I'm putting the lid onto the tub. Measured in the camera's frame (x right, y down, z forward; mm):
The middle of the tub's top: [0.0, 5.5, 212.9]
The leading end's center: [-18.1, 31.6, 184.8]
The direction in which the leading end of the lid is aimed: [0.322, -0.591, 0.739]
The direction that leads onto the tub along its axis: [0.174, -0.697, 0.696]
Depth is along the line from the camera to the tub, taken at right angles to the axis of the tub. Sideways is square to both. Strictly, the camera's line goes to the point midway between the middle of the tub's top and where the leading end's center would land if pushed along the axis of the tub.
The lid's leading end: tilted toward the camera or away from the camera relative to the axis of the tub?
Away
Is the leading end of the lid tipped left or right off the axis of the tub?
Right
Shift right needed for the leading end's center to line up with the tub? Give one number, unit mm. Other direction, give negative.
11
